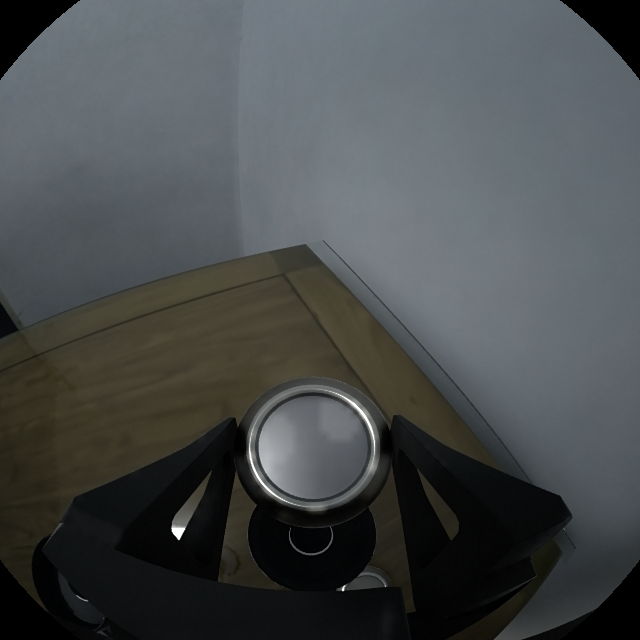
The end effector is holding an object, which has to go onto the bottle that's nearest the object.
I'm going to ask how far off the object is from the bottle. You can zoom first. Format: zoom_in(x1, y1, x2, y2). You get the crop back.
zoom_in(90, 250, 480, 640)
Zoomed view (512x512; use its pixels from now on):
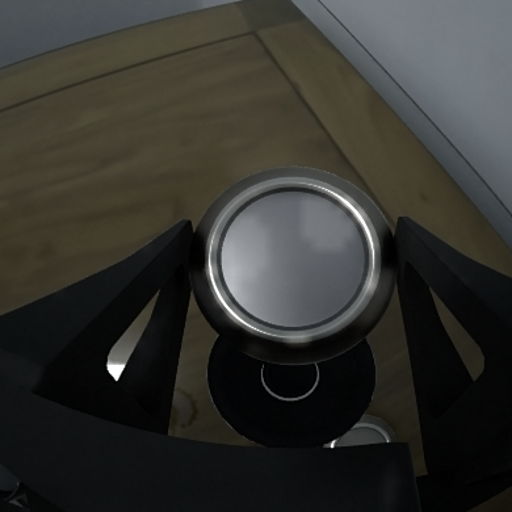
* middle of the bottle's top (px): (292, 374)
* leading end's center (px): (293, 264)
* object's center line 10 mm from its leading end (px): (292, 257)

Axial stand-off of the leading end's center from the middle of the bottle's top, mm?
Hard to tell from nearly end-on: about 23 to 38 mm. A side view would settle it.
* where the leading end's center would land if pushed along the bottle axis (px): (288, 284)
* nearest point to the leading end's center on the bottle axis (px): (298, 373)

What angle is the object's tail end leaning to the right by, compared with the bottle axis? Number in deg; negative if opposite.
-4

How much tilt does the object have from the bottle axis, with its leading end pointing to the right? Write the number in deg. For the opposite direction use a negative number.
4

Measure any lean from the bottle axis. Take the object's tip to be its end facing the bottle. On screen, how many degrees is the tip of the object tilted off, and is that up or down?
6°, up

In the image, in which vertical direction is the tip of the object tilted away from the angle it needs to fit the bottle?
Up

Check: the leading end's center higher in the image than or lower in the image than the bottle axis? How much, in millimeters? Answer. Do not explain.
higher, 35 mm

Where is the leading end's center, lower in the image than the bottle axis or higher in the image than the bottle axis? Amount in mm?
higher, 35 mm

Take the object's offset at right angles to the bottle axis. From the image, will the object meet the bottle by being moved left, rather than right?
No

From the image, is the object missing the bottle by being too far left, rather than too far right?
Yes
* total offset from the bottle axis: 35 mm
